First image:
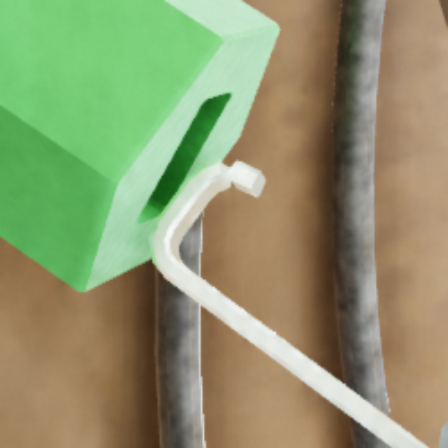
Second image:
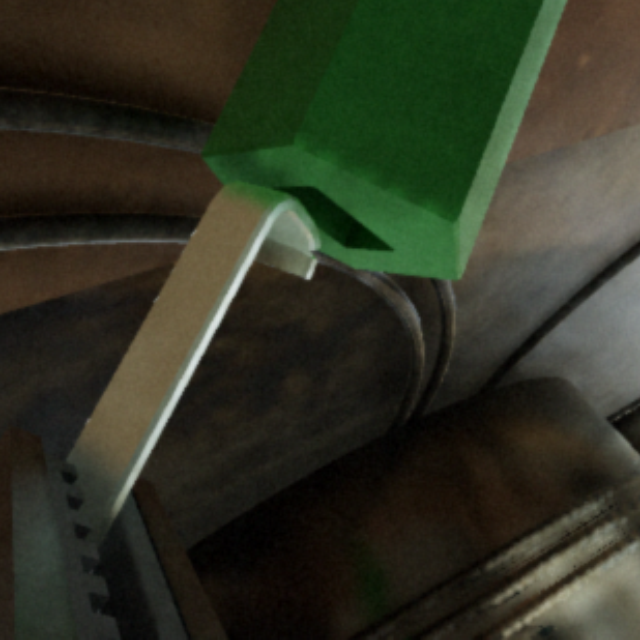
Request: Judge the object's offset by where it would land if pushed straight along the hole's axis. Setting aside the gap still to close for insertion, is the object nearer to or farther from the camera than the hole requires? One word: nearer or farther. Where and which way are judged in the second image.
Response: nearer
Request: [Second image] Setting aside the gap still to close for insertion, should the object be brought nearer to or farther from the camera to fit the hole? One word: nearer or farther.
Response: farther
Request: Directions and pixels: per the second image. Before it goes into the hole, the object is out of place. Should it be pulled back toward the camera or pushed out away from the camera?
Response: Pushed out
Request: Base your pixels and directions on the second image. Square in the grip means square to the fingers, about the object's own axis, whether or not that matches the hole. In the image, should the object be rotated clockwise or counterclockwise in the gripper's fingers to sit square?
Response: counterclockwise
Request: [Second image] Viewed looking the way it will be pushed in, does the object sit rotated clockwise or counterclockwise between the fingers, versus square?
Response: clockwise
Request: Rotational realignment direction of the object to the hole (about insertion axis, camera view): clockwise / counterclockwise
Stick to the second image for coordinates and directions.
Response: counterclockwise
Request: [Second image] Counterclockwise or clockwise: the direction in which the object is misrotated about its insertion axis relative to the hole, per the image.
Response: clockwise
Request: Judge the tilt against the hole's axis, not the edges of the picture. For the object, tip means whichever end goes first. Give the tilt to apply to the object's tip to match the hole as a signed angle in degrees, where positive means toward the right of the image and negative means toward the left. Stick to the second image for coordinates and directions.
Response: -3°
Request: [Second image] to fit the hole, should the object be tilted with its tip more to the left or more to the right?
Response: left
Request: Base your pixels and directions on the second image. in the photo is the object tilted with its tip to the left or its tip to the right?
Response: right
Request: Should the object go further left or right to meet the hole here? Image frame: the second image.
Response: right
